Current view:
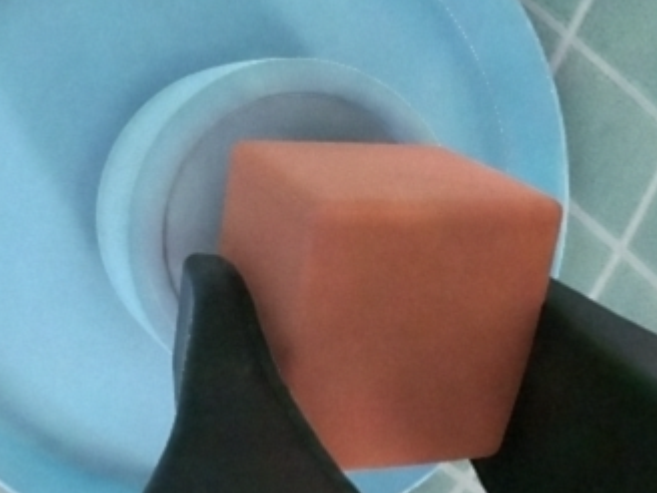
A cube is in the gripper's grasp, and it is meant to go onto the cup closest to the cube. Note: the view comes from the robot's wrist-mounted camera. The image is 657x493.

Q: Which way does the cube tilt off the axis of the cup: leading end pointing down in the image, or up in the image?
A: up

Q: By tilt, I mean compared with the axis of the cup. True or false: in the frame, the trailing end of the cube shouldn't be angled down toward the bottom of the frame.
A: True

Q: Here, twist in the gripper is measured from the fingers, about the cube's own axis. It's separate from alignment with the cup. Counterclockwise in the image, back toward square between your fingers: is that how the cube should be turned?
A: Yes

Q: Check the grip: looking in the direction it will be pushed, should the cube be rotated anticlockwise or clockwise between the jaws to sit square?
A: It should be rotated anticlockwise between the jaws.

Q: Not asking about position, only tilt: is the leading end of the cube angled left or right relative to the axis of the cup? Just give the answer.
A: left

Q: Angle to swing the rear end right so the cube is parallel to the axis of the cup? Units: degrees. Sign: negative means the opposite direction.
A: -9

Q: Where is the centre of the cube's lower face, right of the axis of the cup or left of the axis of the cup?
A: right

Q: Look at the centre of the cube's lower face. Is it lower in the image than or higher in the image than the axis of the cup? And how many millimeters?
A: 3 mm lower

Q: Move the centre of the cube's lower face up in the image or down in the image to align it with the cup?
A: up

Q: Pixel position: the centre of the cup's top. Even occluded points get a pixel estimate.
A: [301, 234]

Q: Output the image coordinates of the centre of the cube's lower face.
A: [327, 257]

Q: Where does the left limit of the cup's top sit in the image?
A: [128, 234]

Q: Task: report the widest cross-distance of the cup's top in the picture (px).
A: 347

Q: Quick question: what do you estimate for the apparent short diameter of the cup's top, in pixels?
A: 330

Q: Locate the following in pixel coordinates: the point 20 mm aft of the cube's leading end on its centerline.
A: [379, 308]

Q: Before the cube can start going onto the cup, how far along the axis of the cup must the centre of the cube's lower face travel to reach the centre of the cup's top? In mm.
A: Unclear when looking along the axis: roughly 2 to 17 mm. A side view would settle it.

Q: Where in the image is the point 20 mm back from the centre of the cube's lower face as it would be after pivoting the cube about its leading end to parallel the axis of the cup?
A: [359, 270]

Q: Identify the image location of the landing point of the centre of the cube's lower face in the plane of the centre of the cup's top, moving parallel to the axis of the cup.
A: [315, 252]
